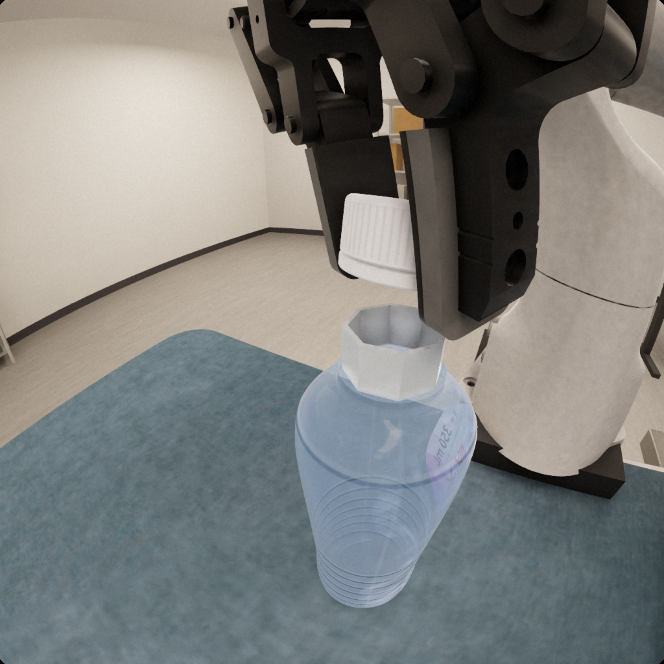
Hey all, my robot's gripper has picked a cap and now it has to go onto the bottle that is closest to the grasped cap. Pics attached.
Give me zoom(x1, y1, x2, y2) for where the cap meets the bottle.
zoom(300, 180, 510, 390)
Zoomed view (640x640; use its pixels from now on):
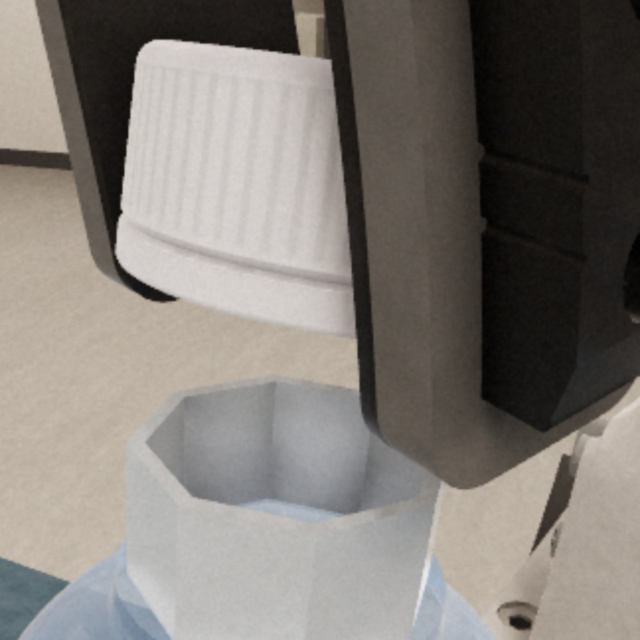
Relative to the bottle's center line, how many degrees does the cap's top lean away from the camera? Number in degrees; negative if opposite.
5
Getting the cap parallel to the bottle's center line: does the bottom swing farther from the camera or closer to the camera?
Farther
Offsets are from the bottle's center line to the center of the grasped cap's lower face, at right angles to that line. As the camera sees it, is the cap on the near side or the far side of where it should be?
the far side
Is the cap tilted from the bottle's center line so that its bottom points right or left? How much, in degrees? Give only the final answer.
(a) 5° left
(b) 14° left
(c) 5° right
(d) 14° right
a
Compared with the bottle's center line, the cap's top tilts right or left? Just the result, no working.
Right
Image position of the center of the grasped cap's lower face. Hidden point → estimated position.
[324, 278]
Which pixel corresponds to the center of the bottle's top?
[292, 442]
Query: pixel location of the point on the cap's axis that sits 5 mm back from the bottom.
[333, 216]
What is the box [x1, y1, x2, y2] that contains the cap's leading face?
[115, 231, 528, 347]
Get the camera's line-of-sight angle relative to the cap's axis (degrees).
78
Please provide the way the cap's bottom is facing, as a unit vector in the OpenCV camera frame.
[-0.08, 0.90, 0.42]
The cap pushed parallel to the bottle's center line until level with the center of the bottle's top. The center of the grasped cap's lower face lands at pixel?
[311, 434]
